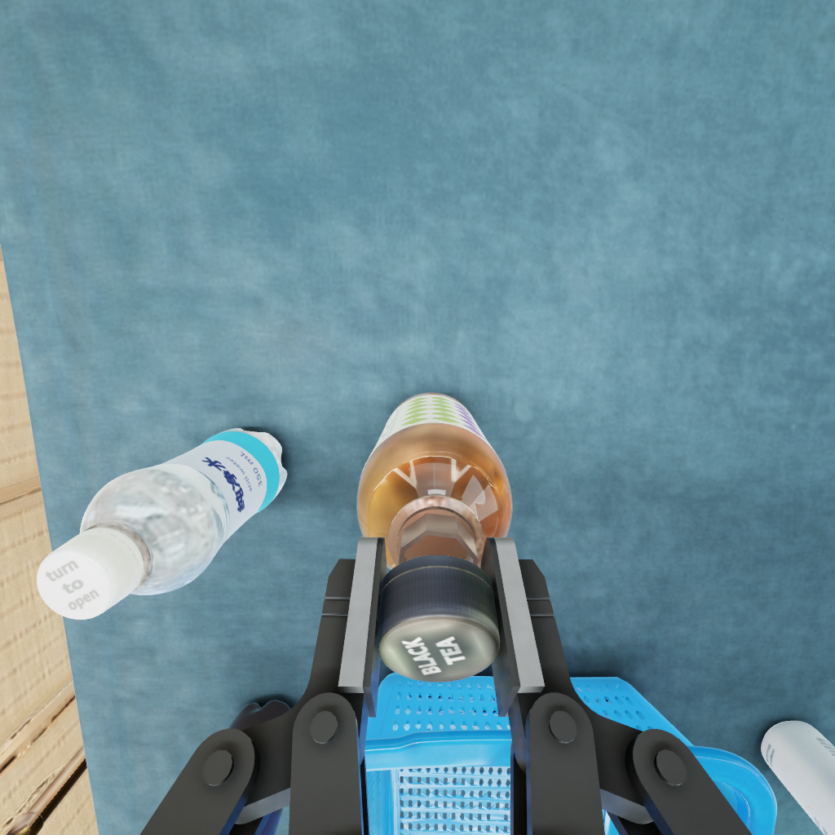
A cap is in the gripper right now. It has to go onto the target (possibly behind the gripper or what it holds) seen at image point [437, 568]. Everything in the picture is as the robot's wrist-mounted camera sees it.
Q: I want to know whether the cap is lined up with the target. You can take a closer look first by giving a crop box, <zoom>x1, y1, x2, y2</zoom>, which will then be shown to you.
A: <zoom>350, 480, 550, 680</zoom>
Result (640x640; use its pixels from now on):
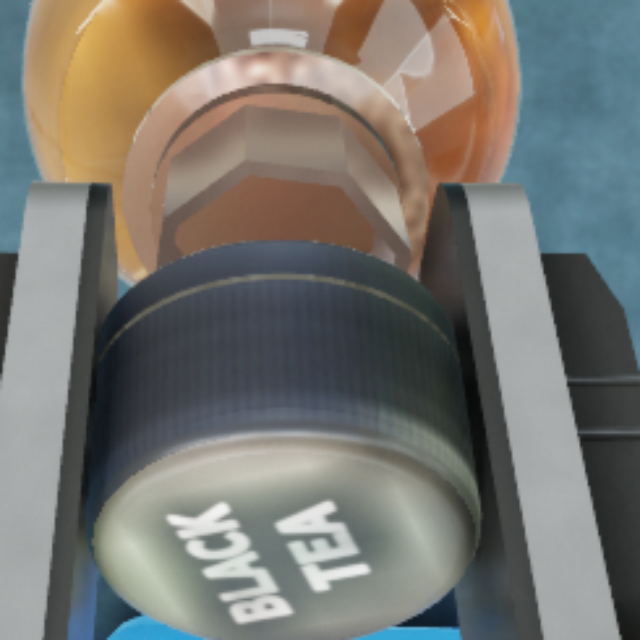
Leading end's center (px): [276, 358]
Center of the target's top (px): [279, 283]
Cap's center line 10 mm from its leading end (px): [280, 472]
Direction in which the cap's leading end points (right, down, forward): [0.00, -0.53, 0.85]
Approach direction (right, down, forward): [0.02, -0.17, 0.99]
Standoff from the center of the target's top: 12.5 mm
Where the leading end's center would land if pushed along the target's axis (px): [273, 281]
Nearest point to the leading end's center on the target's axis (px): [283, 360]
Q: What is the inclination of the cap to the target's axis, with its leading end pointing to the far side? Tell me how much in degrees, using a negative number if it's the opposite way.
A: -22.4
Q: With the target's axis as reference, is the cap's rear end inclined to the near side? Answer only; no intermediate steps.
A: No
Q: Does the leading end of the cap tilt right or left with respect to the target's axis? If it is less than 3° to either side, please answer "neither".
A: neither
